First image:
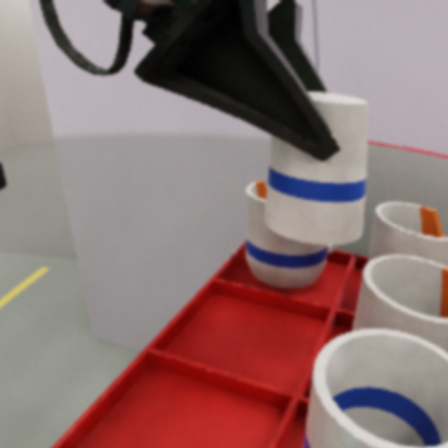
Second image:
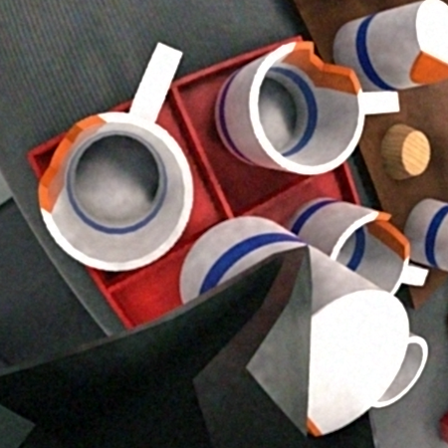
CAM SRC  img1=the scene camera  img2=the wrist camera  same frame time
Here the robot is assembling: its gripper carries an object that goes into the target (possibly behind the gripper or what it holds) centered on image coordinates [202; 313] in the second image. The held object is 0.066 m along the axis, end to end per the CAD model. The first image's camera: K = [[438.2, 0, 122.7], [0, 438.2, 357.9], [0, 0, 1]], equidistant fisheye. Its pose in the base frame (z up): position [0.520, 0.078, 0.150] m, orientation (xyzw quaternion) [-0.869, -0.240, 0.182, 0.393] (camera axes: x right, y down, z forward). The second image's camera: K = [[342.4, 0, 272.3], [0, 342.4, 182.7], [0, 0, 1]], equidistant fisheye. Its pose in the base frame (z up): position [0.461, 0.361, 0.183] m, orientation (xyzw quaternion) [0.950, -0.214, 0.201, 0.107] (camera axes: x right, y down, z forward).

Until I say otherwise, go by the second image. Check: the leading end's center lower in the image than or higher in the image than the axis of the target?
Higher
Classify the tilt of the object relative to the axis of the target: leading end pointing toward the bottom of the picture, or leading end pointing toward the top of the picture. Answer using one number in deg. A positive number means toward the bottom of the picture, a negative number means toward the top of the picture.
+0.3
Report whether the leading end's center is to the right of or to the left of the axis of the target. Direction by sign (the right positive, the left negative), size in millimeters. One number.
+7.0
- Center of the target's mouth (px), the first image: (248, 326)
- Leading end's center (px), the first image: (313, 223)
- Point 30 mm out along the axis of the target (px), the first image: (250, 277)
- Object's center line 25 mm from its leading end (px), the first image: (317, 177)
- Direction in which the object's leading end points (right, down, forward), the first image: [0.12, 0.77, 0.63]
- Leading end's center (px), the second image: (244, 279)
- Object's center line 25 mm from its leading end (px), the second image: (271, 306)
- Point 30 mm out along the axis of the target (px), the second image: (218, 341)
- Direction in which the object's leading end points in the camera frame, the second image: [-0.44, -0.11, 0.89]
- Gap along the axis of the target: 50.1 mm
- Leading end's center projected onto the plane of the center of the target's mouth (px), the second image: (210, 244)
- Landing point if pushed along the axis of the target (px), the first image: (305, 305)
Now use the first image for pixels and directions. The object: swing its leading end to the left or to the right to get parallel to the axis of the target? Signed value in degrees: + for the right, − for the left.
+0.8
